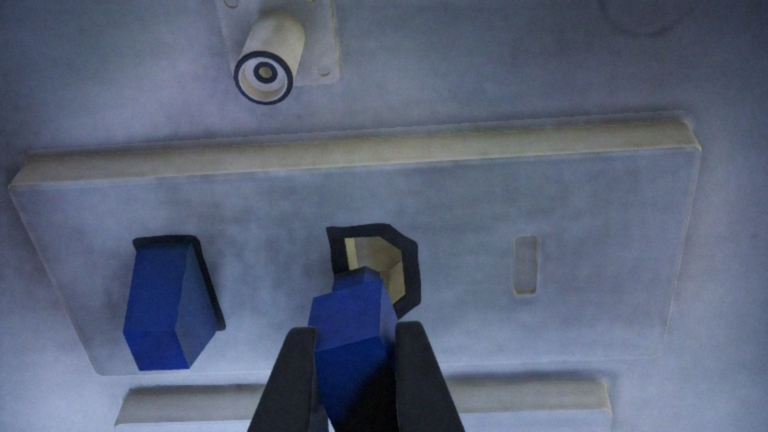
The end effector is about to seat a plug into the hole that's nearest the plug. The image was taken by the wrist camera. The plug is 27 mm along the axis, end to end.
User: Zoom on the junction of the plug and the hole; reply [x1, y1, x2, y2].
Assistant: [220, 162, 490, 432]
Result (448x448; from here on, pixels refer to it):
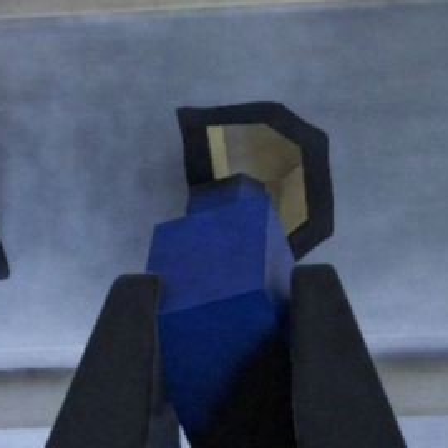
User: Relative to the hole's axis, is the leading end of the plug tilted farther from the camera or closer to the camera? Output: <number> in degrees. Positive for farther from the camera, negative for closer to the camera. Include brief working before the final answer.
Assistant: Leading end at (249, 241)
20 mm back along its center line: (241, 353)
If it were straight, that would be at (240, 387)
The difference has a component of 30.1 px closer to the camera
At about 6.88 px/mm, that's 30.1 / 6.88 = 4.4 mm
Its rear end leans asin(4.4 / 20) = 13° that way, so its leading end points farther from the camera
So: 13
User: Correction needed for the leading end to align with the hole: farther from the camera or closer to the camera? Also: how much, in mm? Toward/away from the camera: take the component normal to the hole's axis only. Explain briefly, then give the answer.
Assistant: Leading end at (249, 241), hole at (257, 190)
Gap along the axis ≈ 5.2 mm
Pushed straight in, it lands at (251, 209)
Its miss has a component of 19.1 px farther from the camera
Scale that way ≈ 6.62 px/mm
Offset = 19.1 / 6.62 = 2.9 mm
So: 2.9 mm closer
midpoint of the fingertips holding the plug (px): (218, 287)
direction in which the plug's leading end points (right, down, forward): [0.02, -0.42, 0.91]
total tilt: 13 degrees
